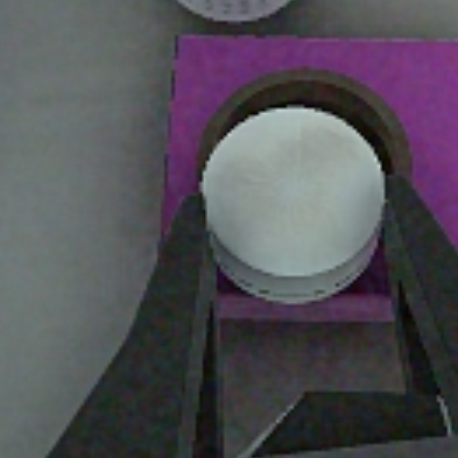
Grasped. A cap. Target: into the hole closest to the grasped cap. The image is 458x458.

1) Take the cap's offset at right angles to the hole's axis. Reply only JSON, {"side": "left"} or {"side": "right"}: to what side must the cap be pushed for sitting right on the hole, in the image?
{"side": "right"}
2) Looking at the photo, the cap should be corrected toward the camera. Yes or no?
No
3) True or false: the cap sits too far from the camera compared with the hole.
False
